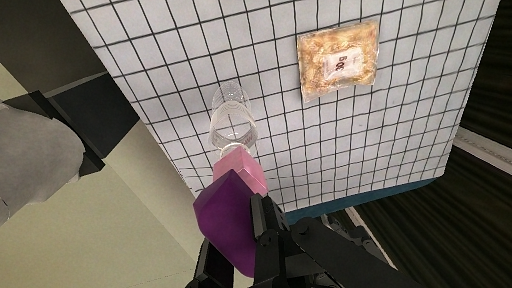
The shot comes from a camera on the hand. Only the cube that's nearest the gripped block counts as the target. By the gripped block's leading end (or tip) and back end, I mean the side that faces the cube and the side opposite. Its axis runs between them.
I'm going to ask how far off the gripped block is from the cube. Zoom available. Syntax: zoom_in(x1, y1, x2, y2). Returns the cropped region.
zoom_in(160, 110, 320, 270)
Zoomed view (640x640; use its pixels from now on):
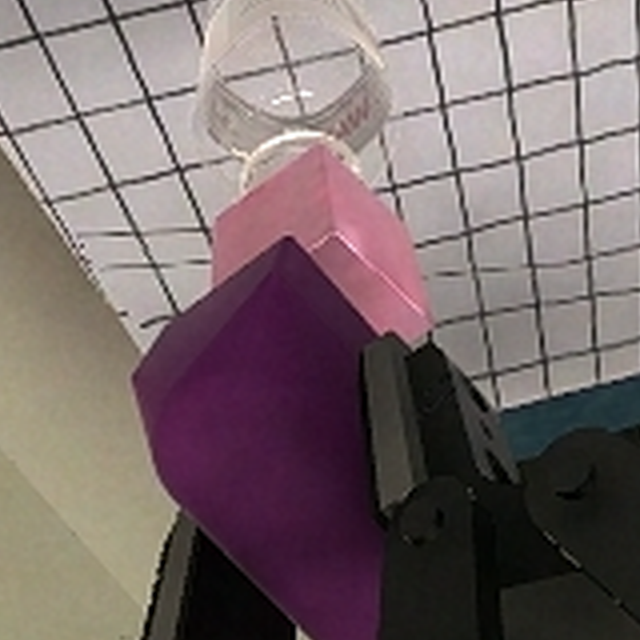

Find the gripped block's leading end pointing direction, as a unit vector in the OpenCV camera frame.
[-0.02, -0.24, 0.97]

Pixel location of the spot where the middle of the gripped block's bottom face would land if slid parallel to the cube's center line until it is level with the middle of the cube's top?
x=325, y=326

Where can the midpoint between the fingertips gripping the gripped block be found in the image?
x=326, y=459

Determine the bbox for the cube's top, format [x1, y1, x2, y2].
[203, 231, 440, 405]

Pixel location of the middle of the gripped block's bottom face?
x=332, y=402

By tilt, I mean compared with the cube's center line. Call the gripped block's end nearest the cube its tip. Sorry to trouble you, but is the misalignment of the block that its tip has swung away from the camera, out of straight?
Yes

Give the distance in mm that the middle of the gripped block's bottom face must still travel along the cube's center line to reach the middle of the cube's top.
19 mm

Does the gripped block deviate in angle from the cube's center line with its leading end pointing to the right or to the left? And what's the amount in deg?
right, 5.8°

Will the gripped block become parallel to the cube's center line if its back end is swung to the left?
no

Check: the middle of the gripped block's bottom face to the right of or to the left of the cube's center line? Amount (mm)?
0 mm

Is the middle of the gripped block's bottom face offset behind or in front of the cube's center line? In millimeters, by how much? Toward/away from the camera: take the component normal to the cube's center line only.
0 mm

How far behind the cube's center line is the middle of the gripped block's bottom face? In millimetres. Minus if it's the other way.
0

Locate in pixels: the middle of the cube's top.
x=325, y=325
